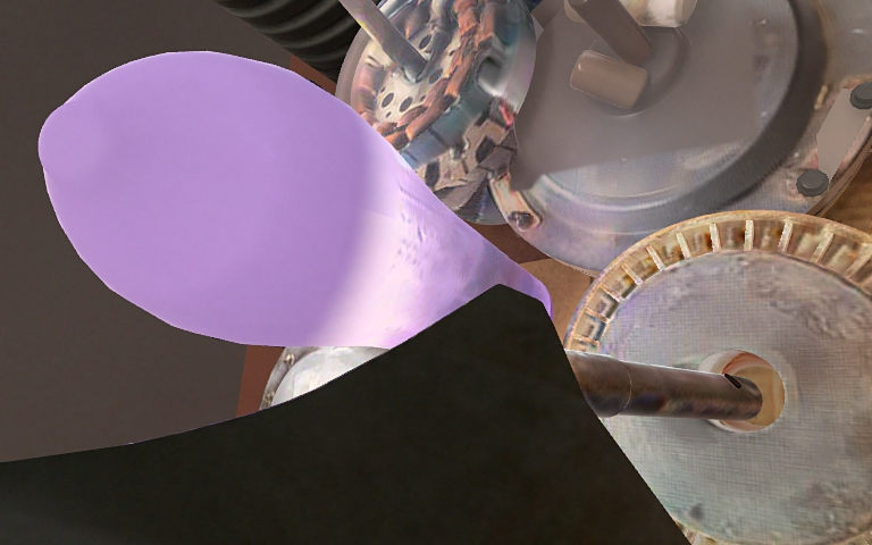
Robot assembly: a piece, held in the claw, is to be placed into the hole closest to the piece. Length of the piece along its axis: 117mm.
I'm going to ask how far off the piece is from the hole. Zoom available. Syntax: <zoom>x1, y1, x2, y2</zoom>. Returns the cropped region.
<zoom>610, 315, 840, 545</zoom>
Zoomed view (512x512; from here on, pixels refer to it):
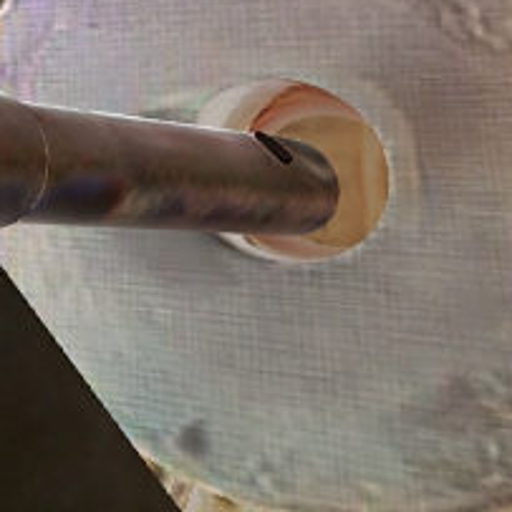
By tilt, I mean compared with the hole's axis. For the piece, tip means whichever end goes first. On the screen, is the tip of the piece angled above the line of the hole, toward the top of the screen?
No
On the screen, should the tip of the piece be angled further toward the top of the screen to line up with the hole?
Yes
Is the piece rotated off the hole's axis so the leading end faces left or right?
right
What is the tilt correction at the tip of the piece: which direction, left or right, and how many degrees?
Left, 19°
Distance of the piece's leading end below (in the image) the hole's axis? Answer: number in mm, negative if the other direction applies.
+2.7
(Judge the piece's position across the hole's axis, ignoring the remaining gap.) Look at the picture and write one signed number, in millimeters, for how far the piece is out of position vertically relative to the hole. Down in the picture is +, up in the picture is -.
+2.7 mm
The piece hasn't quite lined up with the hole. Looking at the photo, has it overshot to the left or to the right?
It has overshot to the right.
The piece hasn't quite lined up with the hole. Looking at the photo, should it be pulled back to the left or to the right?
It should be pulled back to the left.
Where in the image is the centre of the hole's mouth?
[280, 169]
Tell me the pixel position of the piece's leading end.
[288, 186]
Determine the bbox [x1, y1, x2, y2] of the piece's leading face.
[240, 137, 341, 236]
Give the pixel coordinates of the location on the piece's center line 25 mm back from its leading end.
[196, 177]
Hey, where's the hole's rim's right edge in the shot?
[389, 167]
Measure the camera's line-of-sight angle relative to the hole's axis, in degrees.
6
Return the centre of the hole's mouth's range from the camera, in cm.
20.3 cm
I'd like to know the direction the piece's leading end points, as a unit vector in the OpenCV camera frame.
[0.82, 0.18, 0.55]
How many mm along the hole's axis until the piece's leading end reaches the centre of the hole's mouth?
Hard to tell when looking along the axis: about 0 to 21 mm. A look from the side would settle it.
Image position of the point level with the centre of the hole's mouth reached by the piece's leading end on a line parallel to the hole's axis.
[293, 187]
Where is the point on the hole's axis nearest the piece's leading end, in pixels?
[275, 168]
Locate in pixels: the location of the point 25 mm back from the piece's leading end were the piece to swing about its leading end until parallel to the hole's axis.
[266, 183]
